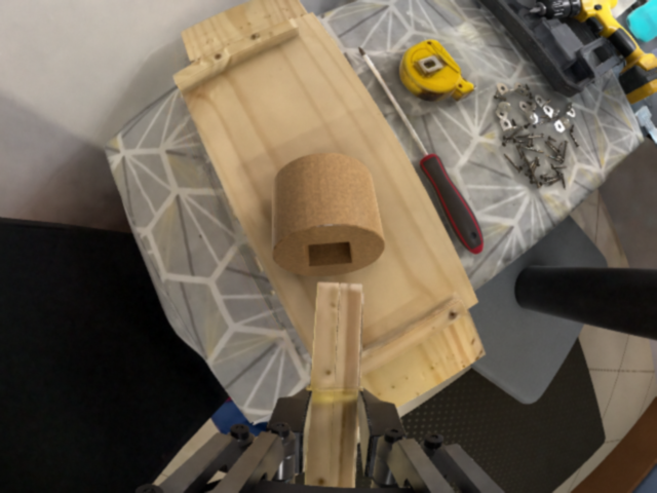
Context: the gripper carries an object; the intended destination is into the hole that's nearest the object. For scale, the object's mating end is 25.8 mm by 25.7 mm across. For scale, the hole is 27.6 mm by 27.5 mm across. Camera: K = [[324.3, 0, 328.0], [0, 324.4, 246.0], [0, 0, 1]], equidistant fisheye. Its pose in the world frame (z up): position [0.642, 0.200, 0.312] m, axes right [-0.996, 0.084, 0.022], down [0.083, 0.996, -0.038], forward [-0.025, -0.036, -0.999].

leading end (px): [341, 290]
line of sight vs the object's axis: 71°
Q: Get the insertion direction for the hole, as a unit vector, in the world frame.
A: [0.00, -0.90, -0.43]
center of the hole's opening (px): [329, 254]
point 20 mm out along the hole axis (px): [332, 287]
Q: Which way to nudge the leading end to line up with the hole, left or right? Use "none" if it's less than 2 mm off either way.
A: left
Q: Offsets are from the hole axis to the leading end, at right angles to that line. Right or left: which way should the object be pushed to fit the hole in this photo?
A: It should be pushed to the left.
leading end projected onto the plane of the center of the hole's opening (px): [337, 258]
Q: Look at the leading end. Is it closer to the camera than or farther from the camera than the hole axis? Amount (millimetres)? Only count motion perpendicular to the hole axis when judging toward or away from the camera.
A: farther, 5.4 mm
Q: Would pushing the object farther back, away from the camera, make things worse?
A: Yes
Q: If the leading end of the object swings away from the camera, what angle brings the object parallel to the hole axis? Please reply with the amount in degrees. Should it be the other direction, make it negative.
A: 0
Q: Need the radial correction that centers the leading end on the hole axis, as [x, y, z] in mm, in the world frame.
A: [4.8, -2.2, 4.7]
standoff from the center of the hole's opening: 20.3 mm
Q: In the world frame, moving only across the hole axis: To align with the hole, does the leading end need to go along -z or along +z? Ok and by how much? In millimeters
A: +z, 4.7 mm
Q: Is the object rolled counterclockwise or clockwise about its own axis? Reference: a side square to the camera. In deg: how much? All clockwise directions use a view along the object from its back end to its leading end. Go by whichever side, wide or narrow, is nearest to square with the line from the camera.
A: clockwise, 1°
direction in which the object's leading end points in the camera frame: [0.06, -0.89, 0.46]
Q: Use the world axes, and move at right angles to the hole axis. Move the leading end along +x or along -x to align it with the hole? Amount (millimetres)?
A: +x, 4.8 mm
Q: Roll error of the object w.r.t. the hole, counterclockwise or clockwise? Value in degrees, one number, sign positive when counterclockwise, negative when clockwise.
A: -1
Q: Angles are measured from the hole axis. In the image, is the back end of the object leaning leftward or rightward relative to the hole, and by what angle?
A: Leftward, 8°
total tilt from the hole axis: 8°
